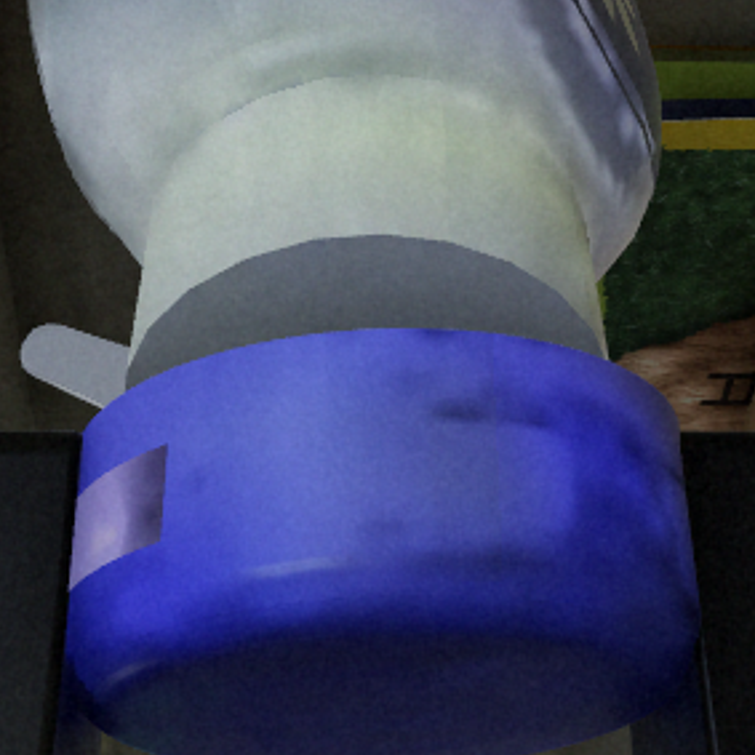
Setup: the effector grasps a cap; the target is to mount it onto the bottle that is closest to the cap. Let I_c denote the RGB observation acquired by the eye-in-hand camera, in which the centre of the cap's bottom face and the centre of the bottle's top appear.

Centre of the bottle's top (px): (371, 413)
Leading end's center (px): (382, 453)
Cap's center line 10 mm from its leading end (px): (385, 597)
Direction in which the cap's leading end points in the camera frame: [-0.06, -0.86, 0.51]
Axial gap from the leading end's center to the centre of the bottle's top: 9 mm
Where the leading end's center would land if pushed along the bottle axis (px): (379, 351)
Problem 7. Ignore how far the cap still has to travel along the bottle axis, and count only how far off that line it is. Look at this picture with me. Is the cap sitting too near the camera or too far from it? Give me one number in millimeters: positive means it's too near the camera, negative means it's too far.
+7 mm
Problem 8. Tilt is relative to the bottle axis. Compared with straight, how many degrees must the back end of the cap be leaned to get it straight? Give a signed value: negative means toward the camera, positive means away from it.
-17.4°
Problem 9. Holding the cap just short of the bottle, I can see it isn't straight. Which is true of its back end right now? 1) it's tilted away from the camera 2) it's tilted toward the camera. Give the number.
1
